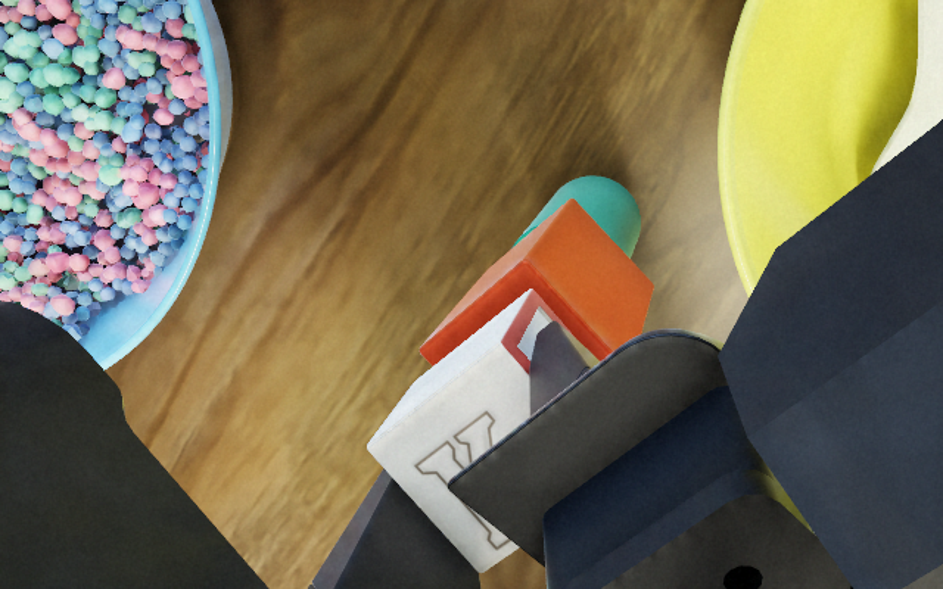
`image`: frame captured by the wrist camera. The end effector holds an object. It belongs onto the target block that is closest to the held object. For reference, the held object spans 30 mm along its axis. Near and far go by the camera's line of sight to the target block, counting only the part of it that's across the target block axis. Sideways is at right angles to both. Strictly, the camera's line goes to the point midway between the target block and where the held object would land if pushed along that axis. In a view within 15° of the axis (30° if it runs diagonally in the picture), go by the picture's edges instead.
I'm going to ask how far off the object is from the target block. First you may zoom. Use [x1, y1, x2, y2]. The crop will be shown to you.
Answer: [250, 149, 690, 589]
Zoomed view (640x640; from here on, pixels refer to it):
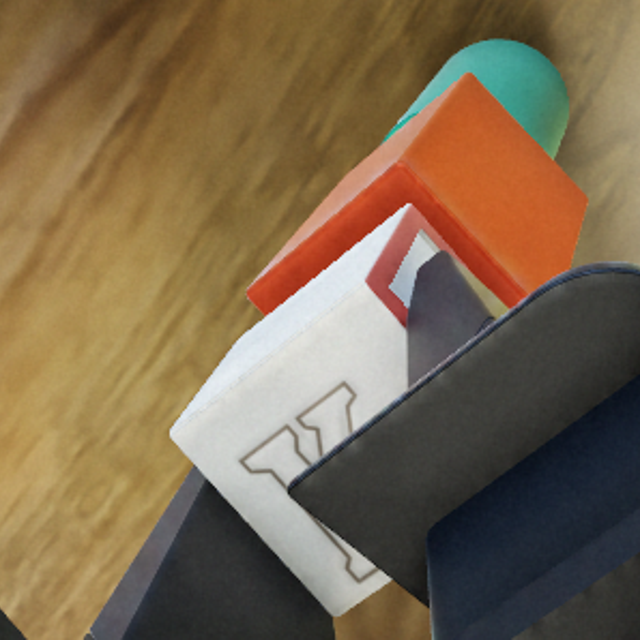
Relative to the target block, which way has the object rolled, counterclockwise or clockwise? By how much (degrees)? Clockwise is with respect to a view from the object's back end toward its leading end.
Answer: 1 degree clockwise
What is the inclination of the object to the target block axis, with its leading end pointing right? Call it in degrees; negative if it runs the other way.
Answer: -1
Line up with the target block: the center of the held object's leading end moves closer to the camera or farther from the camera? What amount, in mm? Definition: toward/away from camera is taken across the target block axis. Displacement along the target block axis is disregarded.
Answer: 2.6 mm closer
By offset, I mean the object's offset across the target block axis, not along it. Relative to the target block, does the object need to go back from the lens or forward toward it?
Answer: Forward toward the lens, 2.6 mm.
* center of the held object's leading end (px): (396, 354)
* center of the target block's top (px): (394, 311)
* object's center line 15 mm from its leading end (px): (373, 402)
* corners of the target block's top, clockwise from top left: (240, 294), (400, 156), (556, 330), (388, 457)
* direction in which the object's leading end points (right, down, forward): [0.22, -0.28, 0.93]
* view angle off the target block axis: 23 degrees
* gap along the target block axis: 5.6 mm
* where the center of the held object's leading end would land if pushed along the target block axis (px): (404, 339)
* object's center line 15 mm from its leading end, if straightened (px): (370, 401)
